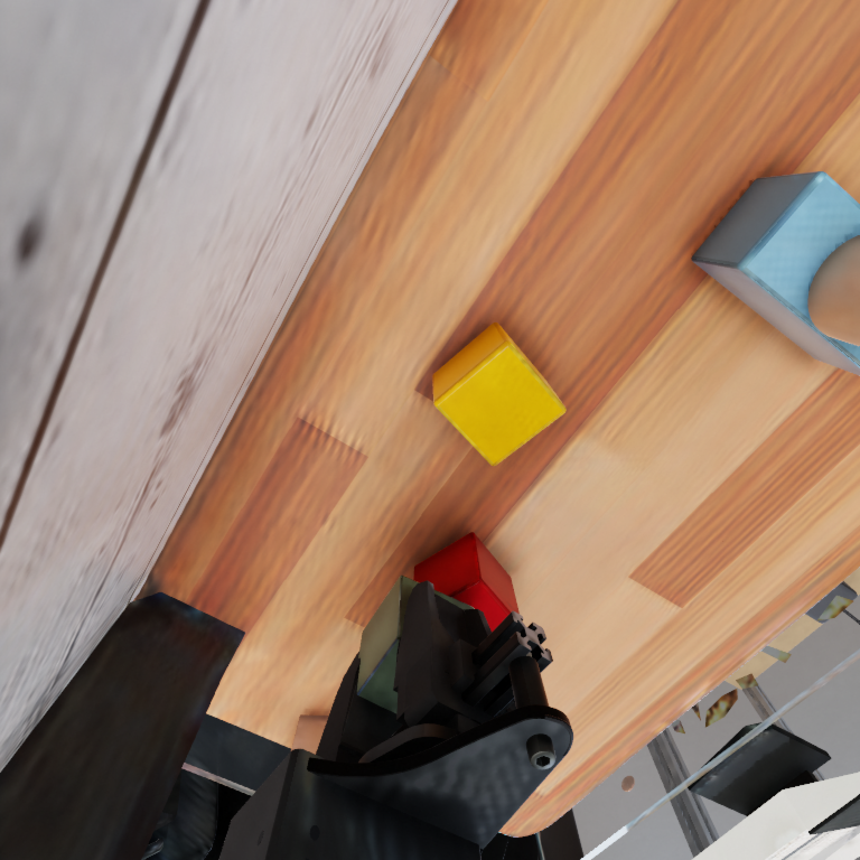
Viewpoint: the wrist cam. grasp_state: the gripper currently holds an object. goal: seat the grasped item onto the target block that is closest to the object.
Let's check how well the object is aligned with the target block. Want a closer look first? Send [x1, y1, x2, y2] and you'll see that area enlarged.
[210, 330, 580, 700]
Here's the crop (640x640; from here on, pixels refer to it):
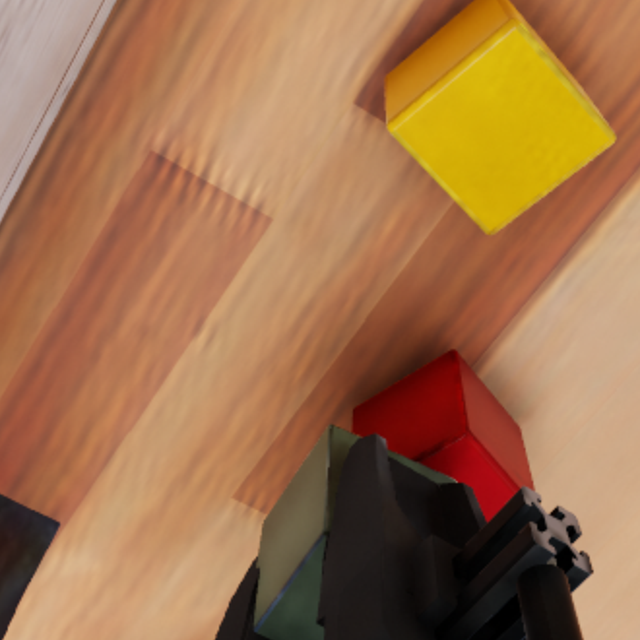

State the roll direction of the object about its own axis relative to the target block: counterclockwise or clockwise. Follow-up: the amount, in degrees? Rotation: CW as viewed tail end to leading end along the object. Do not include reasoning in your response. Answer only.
counterclockwise, 24 deg

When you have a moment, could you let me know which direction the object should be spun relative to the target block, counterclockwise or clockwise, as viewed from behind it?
Clockwise

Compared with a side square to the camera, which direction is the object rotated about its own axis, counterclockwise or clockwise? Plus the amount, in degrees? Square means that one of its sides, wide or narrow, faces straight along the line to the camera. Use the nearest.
clockwise, 29 deg

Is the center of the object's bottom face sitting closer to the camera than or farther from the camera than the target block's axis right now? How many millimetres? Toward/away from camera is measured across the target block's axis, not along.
closer, 7 mm

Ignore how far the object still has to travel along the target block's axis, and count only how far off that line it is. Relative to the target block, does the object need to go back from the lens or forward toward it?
Back from the lens, 7 mm.
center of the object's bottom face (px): (358, 500)
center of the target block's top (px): (446, 509)
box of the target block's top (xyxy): [346, 430, 544, 582]
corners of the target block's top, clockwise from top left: (346, 498), (466, 430), (544, 520), (427, 582)
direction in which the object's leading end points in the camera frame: [-0.02, -0.38, 0.93]
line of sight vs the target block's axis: 45 deg
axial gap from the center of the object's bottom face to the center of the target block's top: 4 mm
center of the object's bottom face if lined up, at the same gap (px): (447, 524)
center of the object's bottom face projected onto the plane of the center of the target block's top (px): (359, 486)
